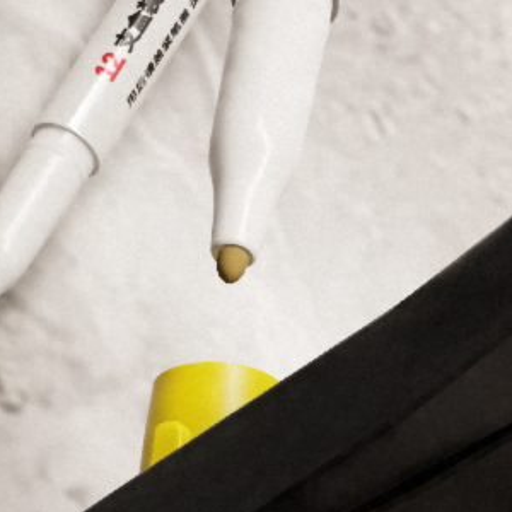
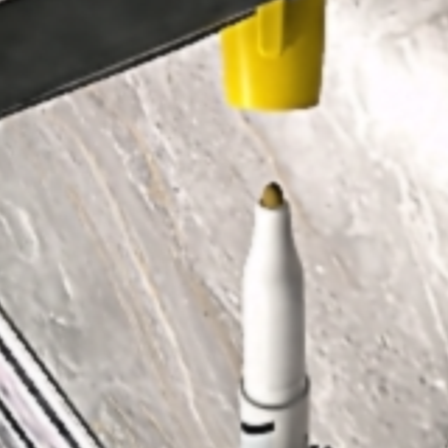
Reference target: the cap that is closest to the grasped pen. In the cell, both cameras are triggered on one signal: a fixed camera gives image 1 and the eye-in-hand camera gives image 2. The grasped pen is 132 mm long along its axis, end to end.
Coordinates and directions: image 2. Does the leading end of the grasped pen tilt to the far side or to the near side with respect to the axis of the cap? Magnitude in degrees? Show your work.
Leading end at x=272, y=182
30 mm back along its center line: x=274, y=370
If it were straight, that would be at x=272, y=401
The difference has a component of 25.9 px to the far side
At about 4.08 px/mm, that's 25.9 / 4.08 = 6.3 mm
Its back end leans asin(6.3 / 30) = 12° that way, so its leading end points to the near side
Answer: Near side, 12°

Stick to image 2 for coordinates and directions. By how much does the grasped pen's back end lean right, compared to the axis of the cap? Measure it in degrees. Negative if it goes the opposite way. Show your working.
Leading end at x=272, y=182
30 mm back along its center line: x=274, y=370
If it were straight, that would be at x=272, y=401
The difference has a component of 2.1 px right
At about 7.41 px/mm, that's 2.1 / 7.41 = 0.3 mm
Its back end leans asin(0.3 / 30) = 1° that way, so its leading end points left
Answer: 1
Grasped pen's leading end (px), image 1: x=228, y=281
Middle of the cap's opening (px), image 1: x=219, y=389
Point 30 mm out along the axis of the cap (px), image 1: x=243, y=71
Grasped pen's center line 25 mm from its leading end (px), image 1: x=272, y=60
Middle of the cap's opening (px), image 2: x=273, y=102
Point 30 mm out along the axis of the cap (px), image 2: x=273, y=334
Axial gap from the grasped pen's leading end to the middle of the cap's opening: 9.8 mm
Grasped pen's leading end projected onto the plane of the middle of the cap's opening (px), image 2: x=273, y=102
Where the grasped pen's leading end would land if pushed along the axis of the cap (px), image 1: x=219, y=389

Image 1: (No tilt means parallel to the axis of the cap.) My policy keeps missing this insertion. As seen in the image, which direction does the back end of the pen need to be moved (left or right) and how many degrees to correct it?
Left, 6 degrees
